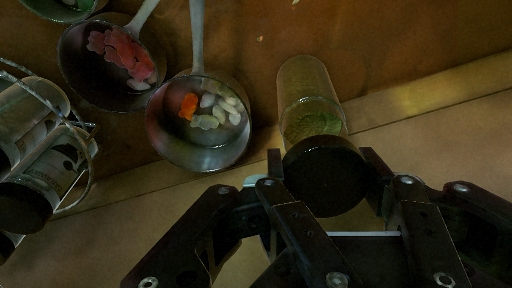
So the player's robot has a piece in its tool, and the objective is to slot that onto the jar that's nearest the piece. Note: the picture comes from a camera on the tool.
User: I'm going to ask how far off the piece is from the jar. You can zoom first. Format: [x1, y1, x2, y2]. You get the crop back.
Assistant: [230, 80, 420, 270]
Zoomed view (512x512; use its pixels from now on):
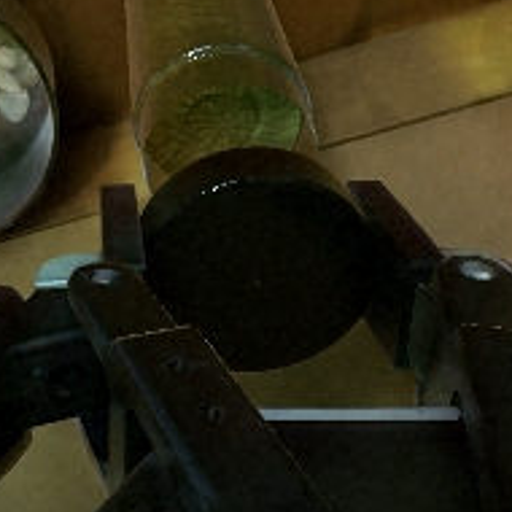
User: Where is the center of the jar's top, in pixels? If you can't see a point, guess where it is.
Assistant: (221, 128)
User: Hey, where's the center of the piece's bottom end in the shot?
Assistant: (245, 246)
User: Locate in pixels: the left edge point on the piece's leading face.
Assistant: (136, 270)
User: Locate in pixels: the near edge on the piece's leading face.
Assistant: (223, 149)
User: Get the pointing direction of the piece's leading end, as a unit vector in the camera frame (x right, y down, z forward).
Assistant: [0.02, -0.47, 0.88]
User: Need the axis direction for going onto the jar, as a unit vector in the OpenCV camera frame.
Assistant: [0.03, -0.60, 0.80]
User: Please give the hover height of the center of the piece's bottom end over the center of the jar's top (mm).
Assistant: 43
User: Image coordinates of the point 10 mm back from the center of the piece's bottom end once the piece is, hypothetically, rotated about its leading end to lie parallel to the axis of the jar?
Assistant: (253, 282)
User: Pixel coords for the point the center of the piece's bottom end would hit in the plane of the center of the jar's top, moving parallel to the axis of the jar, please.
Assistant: (220, 128)
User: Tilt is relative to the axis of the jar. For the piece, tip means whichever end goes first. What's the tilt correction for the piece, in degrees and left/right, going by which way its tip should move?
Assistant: 3° right
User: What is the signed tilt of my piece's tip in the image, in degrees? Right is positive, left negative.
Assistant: -3°
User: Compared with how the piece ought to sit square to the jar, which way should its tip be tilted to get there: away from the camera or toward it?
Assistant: Toward it
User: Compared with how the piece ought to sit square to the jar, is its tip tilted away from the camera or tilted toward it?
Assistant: Away from the camera
